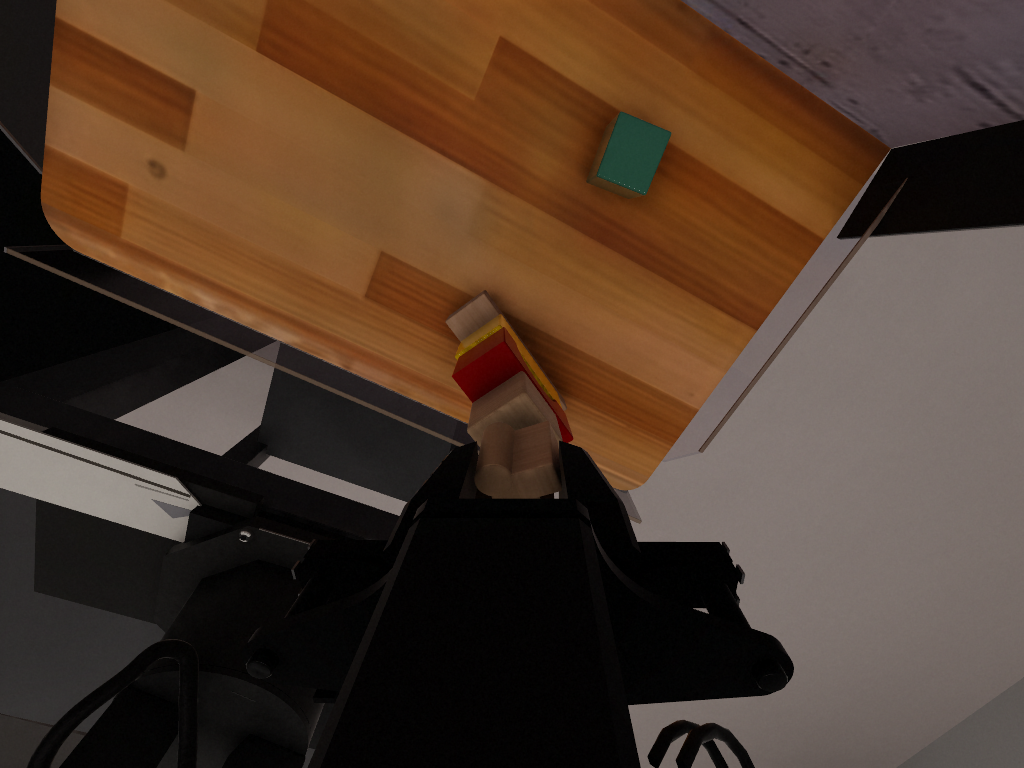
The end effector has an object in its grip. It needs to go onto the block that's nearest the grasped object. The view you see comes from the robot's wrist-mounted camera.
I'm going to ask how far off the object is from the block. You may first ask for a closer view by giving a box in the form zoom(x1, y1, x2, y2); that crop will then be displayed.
zoom(430, 330, 610, 510)
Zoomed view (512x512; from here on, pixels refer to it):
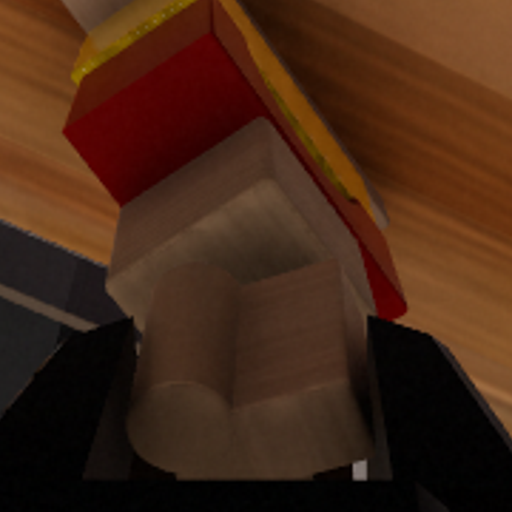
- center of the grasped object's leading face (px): (254, 349)
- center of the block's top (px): (243, 309)
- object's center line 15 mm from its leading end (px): (251, 422)
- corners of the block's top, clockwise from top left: (100, 288), (271, 178), (383, 330), (217, 429)
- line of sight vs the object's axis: 34 degrees
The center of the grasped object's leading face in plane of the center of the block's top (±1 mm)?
no
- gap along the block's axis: 14.7 mm
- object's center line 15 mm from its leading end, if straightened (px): (258, 415)
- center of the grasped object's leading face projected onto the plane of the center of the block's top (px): (252, 295)
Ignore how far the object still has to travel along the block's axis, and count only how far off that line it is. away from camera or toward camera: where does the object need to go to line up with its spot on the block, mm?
away from camera, 2.3 mm
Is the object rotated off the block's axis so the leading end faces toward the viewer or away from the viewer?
toward
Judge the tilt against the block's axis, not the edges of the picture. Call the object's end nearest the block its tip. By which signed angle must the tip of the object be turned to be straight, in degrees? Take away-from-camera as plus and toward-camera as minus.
+4°
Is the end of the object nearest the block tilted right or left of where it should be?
right
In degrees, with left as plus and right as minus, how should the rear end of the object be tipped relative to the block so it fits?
-3°
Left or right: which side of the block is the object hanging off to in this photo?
right
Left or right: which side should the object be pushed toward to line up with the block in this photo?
left
